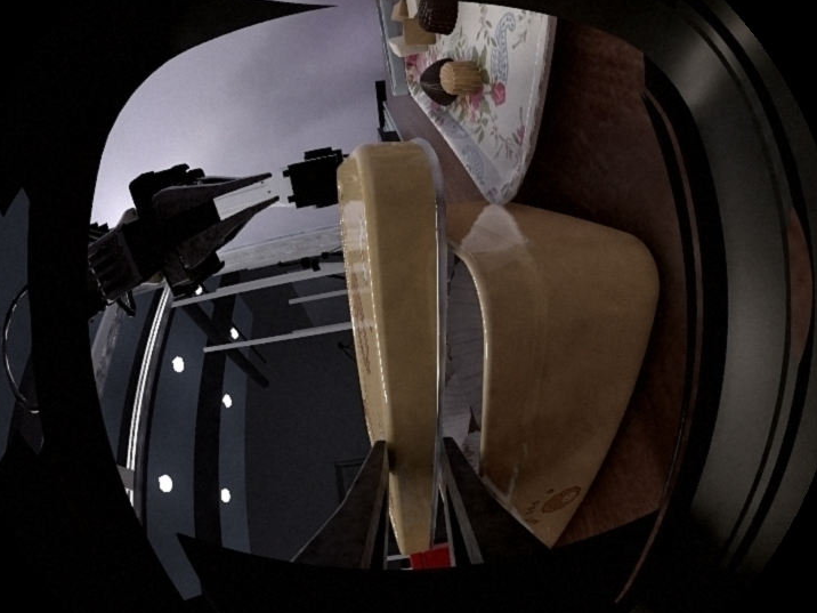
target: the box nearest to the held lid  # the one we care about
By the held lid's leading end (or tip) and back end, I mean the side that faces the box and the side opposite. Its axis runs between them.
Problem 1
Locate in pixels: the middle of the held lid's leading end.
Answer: x=398, y=368
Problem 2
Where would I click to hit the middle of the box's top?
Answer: x=441, y=424
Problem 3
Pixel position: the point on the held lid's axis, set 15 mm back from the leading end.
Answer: x=368, y=373
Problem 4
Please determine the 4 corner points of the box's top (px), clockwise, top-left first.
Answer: x=400, y=206, x=485, y=269, x=465, y=585, x=431, y=453
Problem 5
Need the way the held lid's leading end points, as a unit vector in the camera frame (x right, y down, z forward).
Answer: [0.97, -0.14, 0.19]
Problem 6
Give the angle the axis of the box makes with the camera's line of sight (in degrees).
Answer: 83°
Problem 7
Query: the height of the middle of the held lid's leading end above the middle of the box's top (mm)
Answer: 15.1 mm
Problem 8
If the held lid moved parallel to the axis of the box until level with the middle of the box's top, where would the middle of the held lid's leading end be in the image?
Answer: x=429, y=362
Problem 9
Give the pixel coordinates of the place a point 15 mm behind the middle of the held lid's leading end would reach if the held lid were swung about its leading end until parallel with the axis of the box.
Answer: x=368, y=373
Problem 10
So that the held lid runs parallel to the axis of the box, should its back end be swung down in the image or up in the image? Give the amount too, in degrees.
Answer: Up, 1°
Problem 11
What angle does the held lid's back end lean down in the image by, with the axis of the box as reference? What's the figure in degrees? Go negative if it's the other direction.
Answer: 1
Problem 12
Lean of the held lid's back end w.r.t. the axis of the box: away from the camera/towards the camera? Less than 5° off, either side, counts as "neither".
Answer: Towards
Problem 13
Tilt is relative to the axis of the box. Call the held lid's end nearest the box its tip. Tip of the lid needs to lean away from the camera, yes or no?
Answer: No
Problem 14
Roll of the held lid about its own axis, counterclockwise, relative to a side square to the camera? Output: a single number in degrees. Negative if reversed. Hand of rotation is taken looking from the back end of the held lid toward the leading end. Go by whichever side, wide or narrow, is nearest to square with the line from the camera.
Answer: -36
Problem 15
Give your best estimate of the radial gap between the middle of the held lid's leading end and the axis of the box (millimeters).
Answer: 30.7 mm
